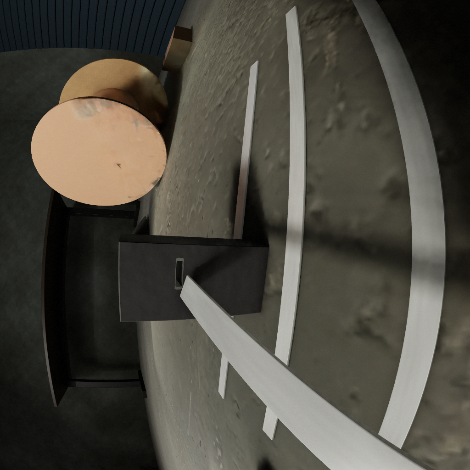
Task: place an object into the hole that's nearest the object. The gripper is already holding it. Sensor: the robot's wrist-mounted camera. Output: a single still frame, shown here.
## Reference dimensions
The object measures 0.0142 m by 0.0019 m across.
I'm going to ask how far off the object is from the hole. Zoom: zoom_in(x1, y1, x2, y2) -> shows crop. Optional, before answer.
zoom_in(140, 230, 240, 330)
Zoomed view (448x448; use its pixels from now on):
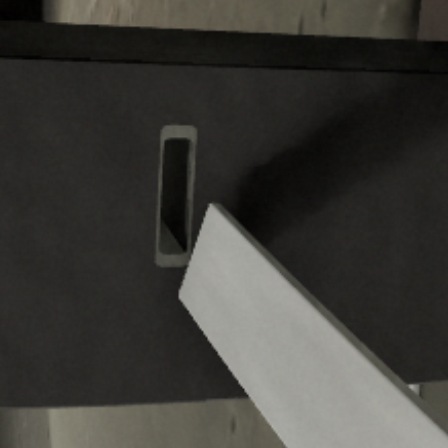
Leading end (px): [200, 251]
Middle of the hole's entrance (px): [175, 197]
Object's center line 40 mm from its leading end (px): [304, 374]
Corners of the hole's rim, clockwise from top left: [164, 137], [193, 138], [187, 254], [158, 254]
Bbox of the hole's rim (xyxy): [158, 137, 193, 254]
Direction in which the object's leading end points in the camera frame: [-0.45, -0.13, 0.88]
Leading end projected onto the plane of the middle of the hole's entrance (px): [196, 246]
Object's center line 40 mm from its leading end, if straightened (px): [292, 375]
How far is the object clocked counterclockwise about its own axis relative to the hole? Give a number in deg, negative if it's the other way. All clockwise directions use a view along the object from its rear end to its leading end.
-16
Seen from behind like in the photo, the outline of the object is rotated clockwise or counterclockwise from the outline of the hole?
clockwise
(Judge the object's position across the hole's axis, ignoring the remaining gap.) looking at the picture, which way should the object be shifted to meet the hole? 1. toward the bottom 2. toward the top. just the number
2
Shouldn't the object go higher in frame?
Yes
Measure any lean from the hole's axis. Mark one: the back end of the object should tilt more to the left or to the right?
left
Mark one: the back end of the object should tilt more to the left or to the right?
left
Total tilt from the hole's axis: 2°
